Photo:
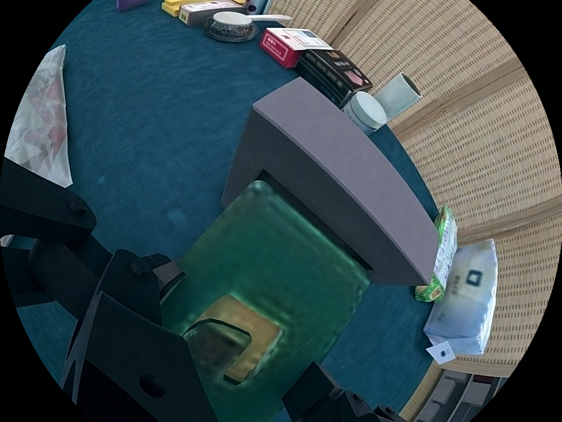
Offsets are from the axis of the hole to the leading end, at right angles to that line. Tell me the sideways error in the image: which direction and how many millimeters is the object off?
Right, 1.6 mm

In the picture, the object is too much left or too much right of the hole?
Too much right

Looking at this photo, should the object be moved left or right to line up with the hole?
It should be moved left.
